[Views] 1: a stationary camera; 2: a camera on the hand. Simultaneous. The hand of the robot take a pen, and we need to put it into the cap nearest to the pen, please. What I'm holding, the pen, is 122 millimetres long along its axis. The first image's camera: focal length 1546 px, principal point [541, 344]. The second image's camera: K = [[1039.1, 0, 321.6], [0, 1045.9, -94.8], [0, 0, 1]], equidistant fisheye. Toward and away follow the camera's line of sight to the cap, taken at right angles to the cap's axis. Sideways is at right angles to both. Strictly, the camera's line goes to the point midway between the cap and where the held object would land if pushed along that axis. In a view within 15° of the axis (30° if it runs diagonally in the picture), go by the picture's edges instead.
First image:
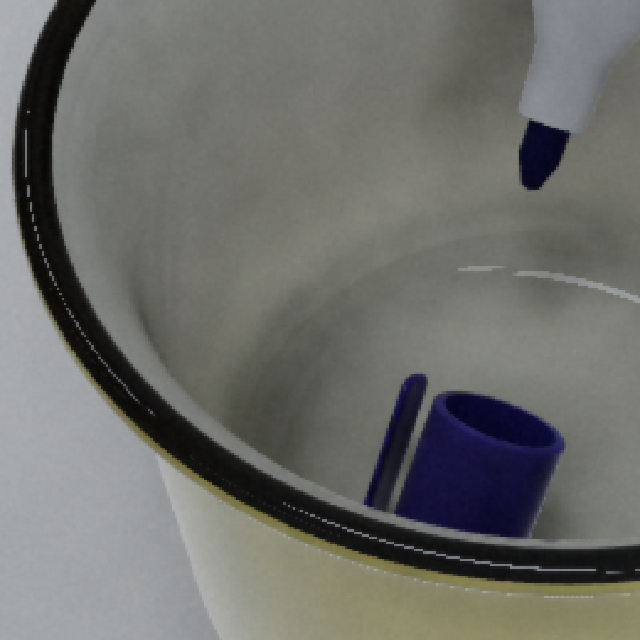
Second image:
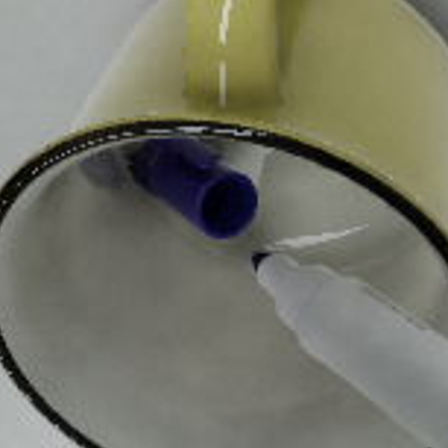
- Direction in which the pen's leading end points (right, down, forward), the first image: [-0.32, 0.91, 0.28]
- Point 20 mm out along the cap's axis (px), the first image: [561, 255]
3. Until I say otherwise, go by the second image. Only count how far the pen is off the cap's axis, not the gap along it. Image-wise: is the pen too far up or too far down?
Too far down
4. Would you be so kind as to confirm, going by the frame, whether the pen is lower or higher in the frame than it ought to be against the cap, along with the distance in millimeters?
Lower, 5 mm
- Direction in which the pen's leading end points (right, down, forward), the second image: [-0.53, -0.09, 0.85]
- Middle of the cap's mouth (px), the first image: [500, 420]
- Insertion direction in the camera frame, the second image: [-0.55, -0.09, 0.83]
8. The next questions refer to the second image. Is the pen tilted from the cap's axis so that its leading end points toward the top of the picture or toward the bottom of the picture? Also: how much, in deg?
Up, 1.3 degrees
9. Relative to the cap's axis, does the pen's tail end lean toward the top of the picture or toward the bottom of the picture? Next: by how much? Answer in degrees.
Down, 1.3 degrees
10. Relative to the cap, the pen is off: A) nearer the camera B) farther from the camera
A
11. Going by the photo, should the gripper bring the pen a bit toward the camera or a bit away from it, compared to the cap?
A bit away from the camera, 7 mm.
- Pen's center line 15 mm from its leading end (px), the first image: [575, 50]
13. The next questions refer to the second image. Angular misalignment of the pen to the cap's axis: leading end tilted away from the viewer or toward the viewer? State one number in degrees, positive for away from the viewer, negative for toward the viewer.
1.4
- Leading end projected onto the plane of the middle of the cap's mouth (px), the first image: [445, 420]
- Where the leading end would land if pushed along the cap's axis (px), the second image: [192, 210]
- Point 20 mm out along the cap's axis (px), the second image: [275, 238]
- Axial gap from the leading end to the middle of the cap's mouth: 2.7 cm
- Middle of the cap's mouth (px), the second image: [227, 206]
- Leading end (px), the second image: [254, 256]
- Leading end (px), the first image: [528, 190]
